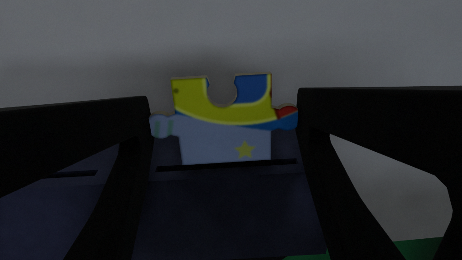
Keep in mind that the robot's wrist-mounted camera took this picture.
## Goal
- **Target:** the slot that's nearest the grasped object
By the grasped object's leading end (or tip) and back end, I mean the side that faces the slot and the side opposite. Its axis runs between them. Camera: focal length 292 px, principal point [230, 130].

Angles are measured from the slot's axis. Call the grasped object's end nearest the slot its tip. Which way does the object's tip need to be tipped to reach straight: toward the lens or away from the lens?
Away from the lens, by 3°.
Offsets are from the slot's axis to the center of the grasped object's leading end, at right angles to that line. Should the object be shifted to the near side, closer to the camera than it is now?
No
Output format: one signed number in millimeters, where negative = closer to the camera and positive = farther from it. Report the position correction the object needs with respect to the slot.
2
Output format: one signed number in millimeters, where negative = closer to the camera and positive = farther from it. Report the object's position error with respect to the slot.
-2
